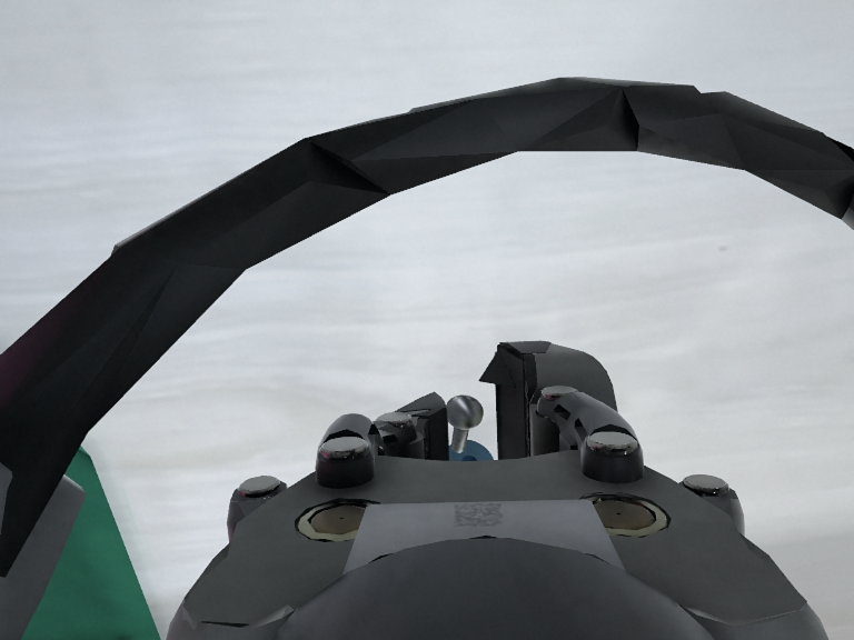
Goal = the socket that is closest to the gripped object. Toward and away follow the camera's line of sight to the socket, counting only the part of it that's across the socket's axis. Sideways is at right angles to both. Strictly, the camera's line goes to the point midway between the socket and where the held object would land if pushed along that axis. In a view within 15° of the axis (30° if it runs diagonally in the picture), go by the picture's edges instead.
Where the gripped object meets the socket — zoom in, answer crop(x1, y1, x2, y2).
crop(380, 350, 540, 510)
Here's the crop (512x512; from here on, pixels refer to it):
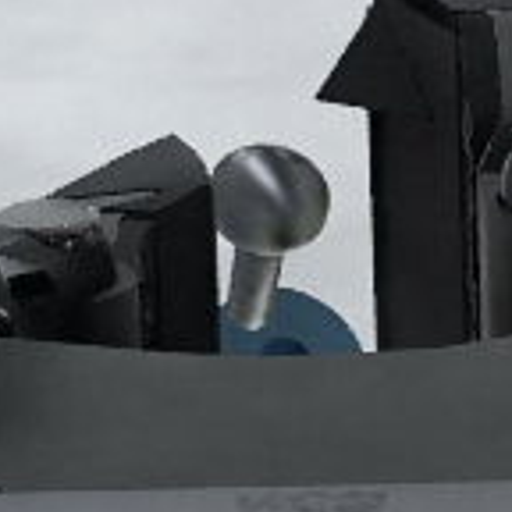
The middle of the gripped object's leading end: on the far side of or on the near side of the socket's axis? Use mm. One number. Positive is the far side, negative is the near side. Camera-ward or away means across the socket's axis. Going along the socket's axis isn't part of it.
-7.2
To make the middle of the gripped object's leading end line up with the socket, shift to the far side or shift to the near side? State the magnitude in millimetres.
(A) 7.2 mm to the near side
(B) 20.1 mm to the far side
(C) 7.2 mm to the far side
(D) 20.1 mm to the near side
C
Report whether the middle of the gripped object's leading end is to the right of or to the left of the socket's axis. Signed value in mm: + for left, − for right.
6.3
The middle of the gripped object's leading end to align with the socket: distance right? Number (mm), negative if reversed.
6.3
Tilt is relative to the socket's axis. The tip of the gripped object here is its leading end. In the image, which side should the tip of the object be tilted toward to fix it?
Left
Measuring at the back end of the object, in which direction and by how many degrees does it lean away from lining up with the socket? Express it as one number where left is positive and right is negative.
+12°
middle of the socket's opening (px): [287, 364]
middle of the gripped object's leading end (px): [249, 312]
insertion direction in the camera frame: [-0.27, 0.63, 0.73]
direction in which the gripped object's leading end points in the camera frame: [-0.05, 0.68, 0.74]
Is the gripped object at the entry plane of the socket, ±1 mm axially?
no
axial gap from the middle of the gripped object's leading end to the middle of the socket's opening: 14.8 mm
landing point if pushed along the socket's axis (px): [207, 376]
